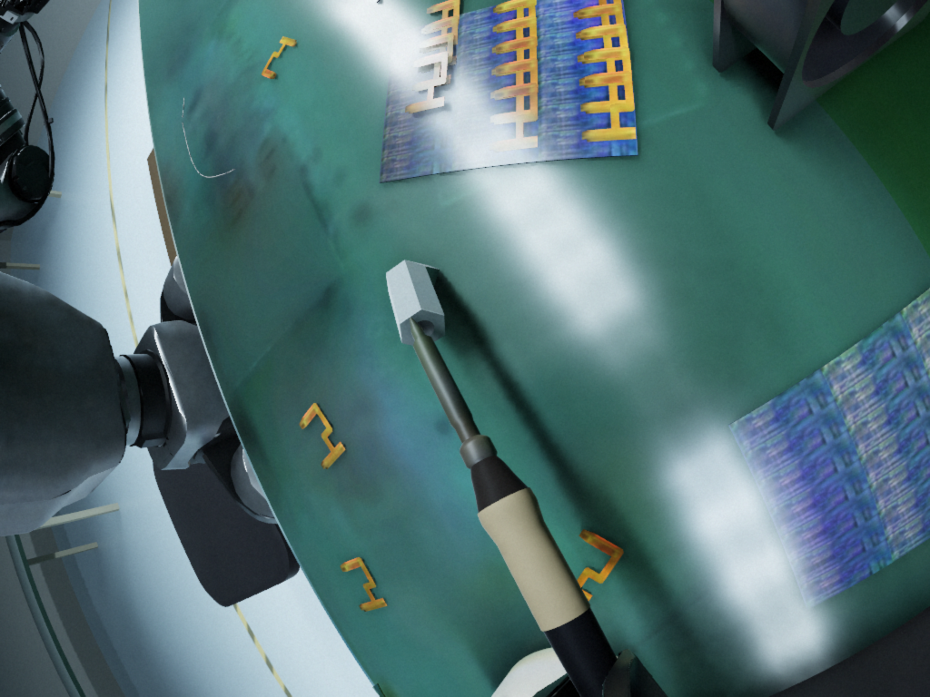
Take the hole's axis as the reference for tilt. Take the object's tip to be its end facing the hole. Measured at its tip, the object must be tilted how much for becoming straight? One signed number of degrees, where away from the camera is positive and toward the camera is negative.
+18.2°
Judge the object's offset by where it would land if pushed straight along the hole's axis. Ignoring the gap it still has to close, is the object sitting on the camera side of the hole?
Yes
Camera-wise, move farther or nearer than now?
Farther
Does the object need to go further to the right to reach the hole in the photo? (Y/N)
Y
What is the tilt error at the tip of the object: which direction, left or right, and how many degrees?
Left, 7.7°
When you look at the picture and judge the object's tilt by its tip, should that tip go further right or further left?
The tip should go further right.
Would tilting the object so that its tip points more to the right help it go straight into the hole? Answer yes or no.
yes
